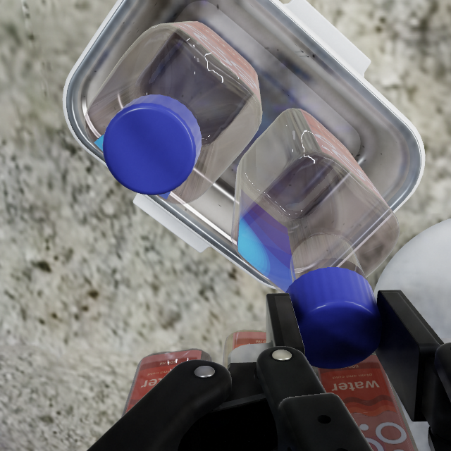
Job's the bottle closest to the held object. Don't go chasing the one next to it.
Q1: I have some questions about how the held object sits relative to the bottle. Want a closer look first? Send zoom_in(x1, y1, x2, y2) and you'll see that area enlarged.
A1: zoom_in(240, 220, 400, 380)
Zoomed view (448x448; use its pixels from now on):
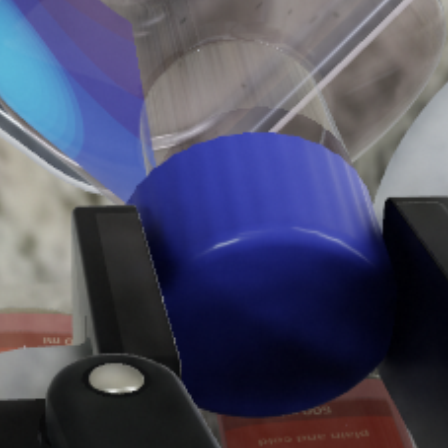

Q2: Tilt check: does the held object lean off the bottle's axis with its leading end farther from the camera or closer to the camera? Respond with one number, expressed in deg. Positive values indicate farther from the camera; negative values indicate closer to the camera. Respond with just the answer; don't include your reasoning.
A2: -11.8

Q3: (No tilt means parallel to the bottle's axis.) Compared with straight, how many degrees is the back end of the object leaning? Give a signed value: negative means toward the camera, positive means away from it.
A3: +11.8°

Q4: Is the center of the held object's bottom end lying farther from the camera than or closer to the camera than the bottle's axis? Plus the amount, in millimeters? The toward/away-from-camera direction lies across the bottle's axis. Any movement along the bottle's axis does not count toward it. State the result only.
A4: 0.3 mm farther

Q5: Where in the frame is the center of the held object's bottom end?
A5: (244, 232)

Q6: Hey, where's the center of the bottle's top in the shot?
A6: (253, 199)

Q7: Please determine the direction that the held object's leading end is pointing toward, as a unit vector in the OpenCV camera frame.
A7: [0.00, -0.55, 0.84]

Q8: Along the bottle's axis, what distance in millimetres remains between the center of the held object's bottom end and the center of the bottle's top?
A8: 6.6 mm

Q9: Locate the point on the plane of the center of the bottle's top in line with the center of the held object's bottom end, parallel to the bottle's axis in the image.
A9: (237, 206)

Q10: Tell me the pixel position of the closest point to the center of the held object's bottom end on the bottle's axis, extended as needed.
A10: (261, 226)

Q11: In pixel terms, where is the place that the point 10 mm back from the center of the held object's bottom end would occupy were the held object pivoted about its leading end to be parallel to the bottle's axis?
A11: (256, 276)
